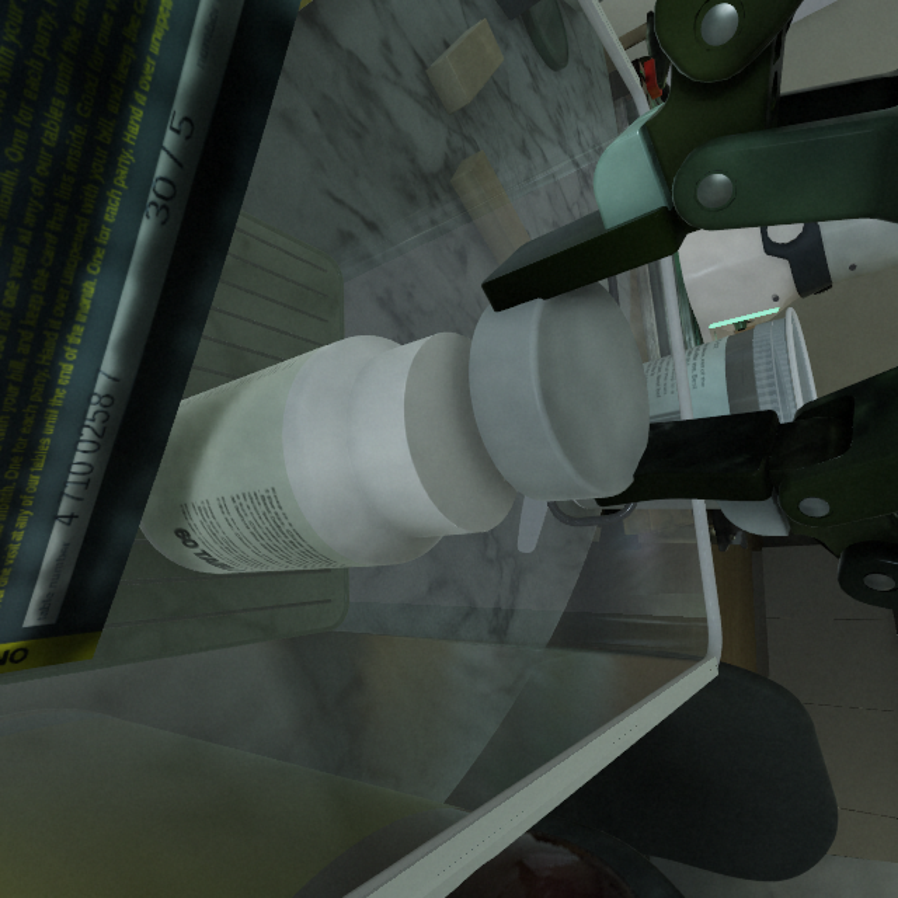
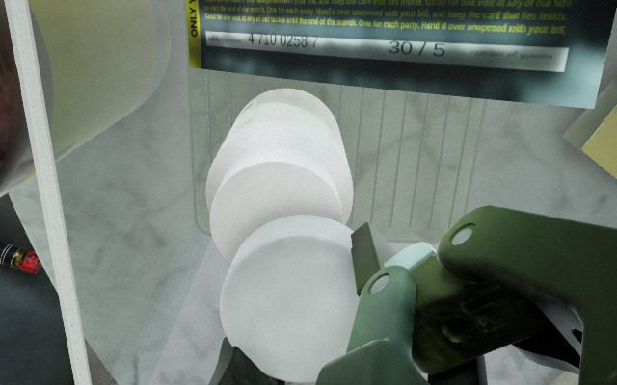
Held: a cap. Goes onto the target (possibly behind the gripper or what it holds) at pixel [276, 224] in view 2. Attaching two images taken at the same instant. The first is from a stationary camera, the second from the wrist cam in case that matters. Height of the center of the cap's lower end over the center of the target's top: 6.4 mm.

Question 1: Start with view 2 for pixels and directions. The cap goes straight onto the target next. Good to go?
No. Tilt the cap's back end 2° right and 6° farther from the camera, pivoting on its leading end. Move the cap 0.0097 m left and 0.0175 m closer to the camera. Then slide it straight on.
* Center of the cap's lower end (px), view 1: (537, 396)
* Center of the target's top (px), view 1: (471, 431)
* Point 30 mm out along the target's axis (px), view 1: (614, 400)
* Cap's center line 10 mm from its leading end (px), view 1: (577, 387)
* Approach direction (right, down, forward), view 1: [-0.80, 0.15, 0.58]
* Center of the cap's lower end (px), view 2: (304, 286)
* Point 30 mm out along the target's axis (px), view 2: (269, 278)
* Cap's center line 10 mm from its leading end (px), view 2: (303, 302)
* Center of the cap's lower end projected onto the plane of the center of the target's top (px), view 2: (304, 275)
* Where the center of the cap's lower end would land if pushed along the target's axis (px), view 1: (512, 402)
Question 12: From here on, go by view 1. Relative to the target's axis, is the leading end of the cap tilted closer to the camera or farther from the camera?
Farther
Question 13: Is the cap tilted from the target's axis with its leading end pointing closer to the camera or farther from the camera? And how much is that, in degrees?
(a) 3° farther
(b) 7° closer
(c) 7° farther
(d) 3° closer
c
